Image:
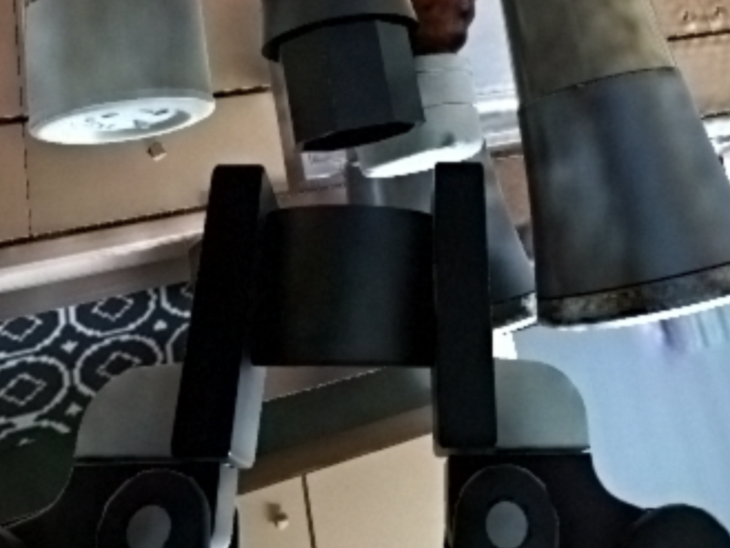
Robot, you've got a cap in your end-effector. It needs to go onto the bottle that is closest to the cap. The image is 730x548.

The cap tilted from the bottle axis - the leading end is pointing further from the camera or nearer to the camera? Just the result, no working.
further

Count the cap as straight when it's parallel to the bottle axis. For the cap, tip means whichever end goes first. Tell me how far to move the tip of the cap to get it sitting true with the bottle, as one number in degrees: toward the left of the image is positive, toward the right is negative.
12.7°

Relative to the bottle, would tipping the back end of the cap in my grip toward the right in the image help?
Yes

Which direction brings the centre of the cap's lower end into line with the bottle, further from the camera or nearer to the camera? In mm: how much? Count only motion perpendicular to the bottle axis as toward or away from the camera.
further, 1.8 mm
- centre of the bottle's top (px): (358, 137)
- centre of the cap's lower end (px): (353, 219)
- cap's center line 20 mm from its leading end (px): (345, 364)
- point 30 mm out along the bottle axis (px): (394, 338)
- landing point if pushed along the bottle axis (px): (339, 139)
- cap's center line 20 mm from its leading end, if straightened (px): (377, 360)
